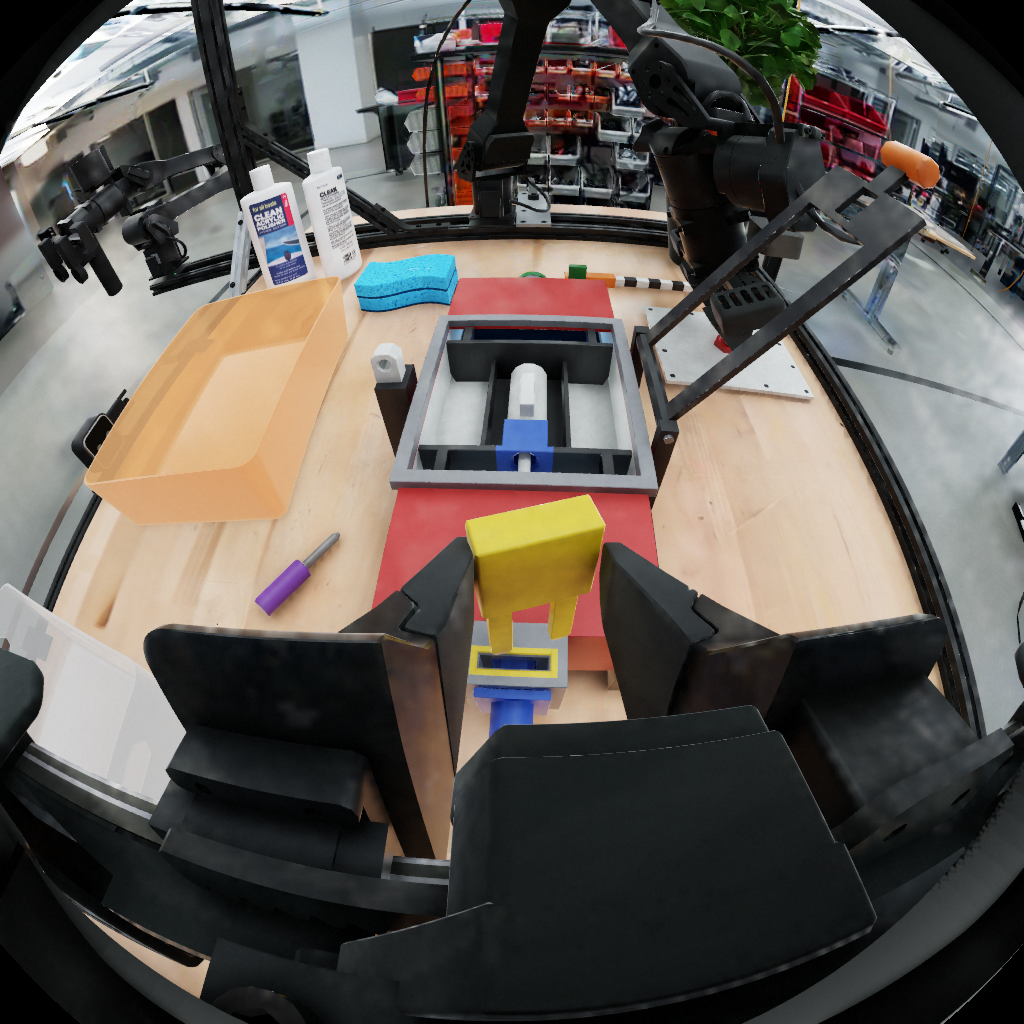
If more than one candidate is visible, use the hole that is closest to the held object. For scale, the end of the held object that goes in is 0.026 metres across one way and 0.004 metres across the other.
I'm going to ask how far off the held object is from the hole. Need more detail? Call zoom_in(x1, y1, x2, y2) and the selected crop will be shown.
zoom_in(420, 500, 650, 730)
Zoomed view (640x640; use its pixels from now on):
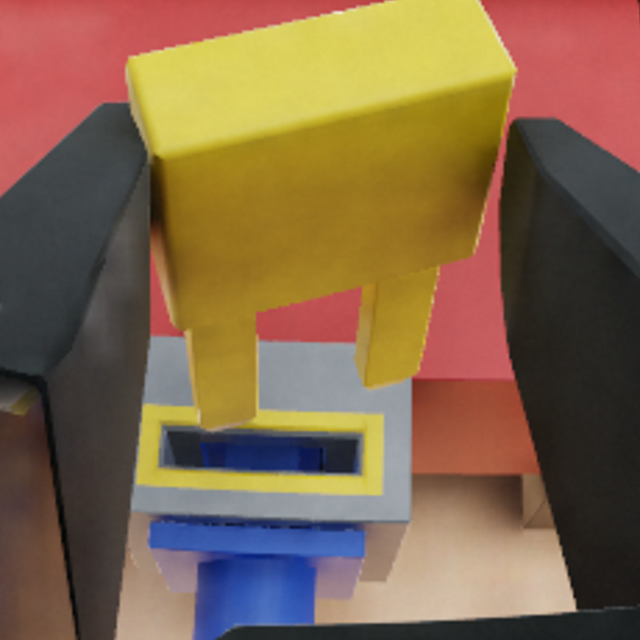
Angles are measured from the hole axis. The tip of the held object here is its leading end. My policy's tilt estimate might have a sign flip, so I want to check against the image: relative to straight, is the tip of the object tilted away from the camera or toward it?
The tip is tilted toward the camera.
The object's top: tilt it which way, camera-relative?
Toward the camera.
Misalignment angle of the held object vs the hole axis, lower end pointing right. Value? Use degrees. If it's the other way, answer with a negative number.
-1
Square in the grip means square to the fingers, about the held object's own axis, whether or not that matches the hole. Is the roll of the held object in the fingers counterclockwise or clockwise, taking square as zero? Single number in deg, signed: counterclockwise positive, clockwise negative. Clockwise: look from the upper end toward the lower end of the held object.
15
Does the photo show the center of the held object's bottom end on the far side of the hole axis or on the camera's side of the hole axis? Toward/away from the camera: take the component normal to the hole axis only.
Camera's side
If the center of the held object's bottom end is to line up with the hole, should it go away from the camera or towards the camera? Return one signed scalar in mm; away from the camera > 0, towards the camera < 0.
3.0
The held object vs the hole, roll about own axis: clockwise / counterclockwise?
Counterclockwise
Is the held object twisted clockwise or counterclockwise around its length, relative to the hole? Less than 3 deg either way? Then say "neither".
Counterclockwise
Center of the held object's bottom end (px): (306, 402)
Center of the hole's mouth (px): (260, 450)
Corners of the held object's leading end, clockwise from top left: (202, 418), (401, 366), (408, 384), (207, 437)
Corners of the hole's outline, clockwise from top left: (161, 423), (363, 431), (363, 476), (157, 467)
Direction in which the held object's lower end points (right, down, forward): [0.01, 0.67, 0.74]
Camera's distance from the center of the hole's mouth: 18.2 cm
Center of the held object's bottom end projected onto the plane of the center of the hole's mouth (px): (303, 470)
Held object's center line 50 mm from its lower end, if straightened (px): (313, 207)
